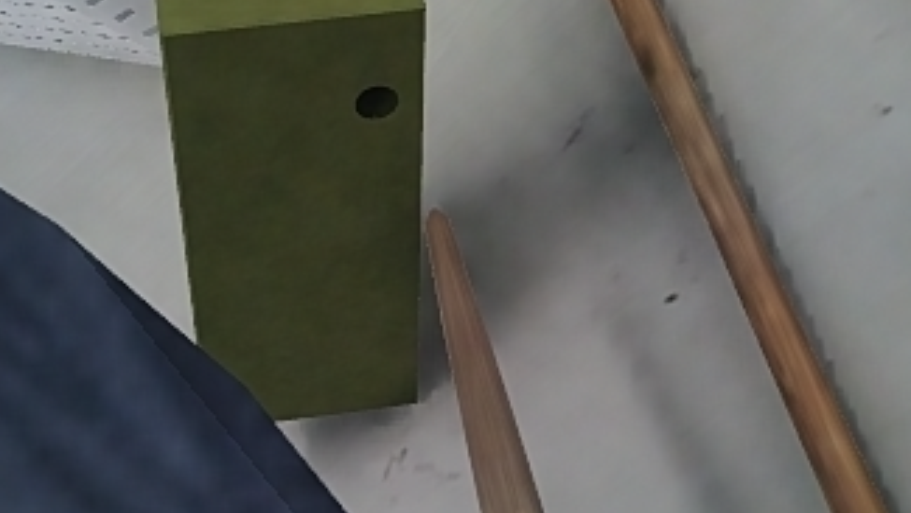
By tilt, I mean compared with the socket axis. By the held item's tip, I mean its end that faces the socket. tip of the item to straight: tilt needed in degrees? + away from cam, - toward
-12°

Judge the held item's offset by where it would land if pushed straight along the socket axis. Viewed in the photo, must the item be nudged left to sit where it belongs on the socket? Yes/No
Yes

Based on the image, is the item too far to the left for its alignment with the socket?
No

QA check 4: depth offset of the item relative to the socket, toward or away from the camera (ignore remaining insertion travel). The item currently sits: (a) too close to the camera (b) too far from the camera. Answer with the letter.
b

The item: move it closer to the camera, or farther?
Closer

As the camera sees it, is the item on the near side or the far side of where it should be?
the far side
